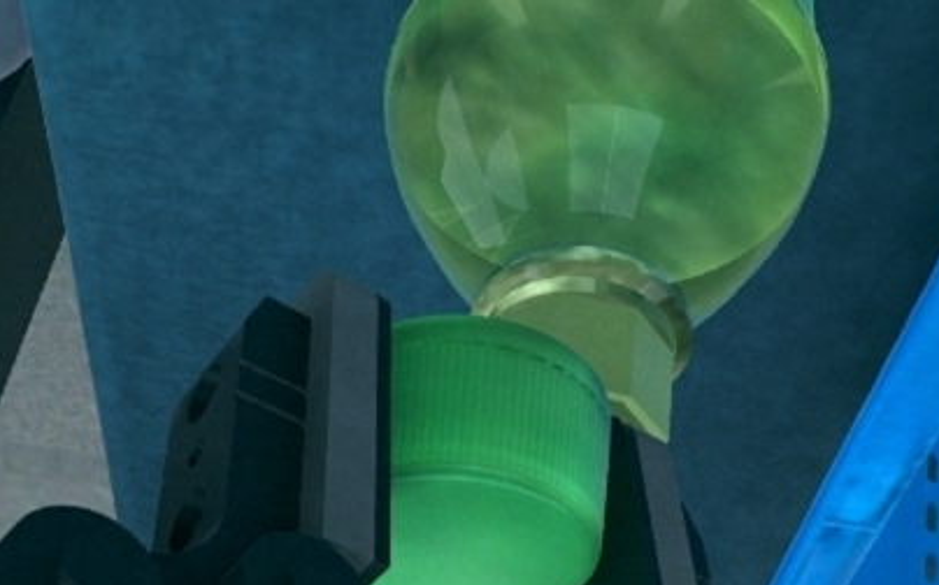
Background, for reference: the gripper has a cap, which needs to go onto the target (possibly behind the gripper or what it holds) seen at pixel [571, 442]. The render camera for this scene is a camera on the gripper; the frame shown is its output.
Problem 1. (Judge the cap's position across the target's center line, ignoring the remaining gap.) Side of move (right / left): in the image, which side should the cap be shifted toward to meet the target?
Right
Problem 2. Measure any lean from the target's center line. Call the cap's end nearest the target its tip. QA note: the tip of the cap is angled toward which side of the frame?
Left
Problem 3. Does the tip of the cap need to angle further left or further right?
Further right
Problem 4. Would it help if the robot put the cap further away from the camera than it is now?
Yes
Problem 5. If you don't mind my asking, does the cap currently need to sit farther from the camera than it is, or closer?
farther
